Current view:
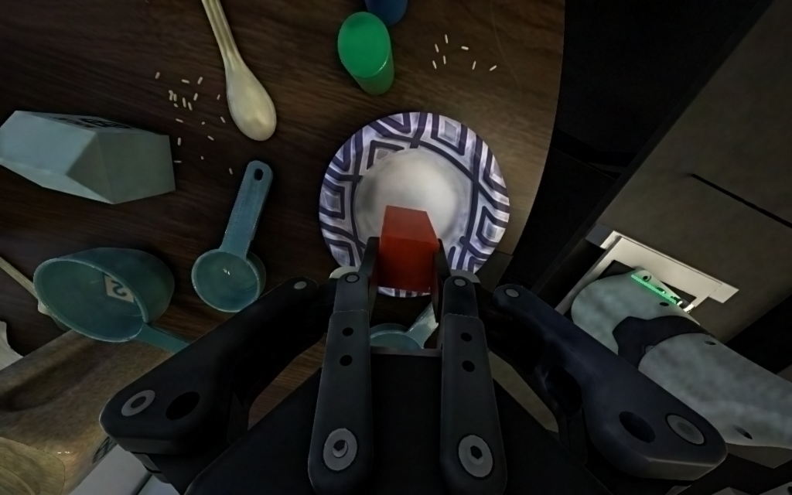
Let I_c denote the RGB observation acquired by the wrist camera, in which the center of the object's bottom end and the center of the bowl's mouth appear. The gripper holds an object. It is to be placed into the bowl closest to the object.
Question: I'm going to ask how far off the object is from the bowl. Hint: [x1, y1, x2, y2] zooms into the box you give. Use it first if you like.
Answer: [290, 70, 620, 400]
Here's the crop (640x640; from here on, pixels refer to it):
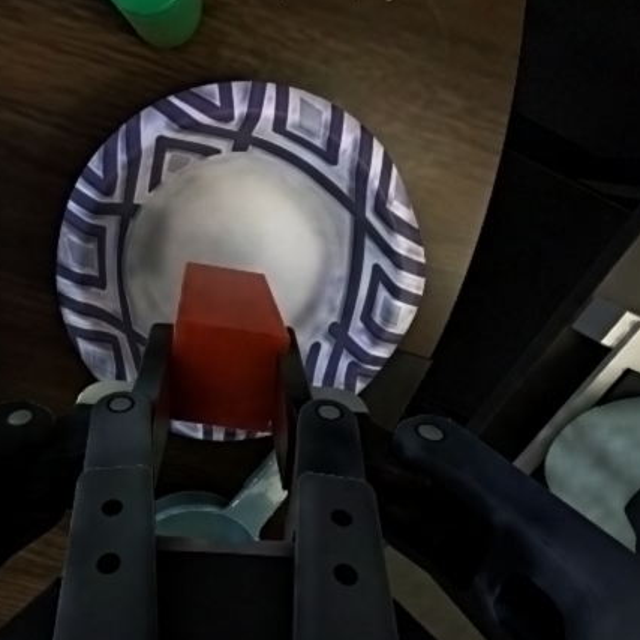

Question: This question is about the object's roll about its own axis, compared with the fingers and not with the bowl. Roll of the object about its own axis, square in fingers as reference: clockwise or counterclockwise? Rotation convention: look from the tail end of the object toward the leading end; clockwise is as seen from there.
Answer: clockwise

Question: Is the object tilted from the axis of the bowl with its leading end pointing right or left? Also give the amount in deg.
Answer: left, 1°

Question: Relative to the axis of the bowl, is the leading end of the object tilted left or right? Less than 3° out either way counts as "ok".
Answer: ok

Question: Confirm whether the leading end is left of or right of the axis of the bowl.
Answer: left

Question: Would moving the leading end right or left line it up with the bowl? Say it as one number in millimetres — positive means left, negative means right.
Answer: -7
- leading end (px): (219, 304)
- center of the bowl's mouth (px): (236, 289)
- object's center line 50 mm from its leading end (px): (223, 364)
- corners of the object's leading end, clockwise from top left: (185, 260), (265, 273), (249, 346), (174, 334)
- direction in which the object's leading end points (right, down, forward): [0.00, -0.41, 0.91]
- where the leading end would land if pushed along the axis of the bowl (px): (219, 288)
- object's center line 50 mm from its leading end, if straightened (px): (218, 364)
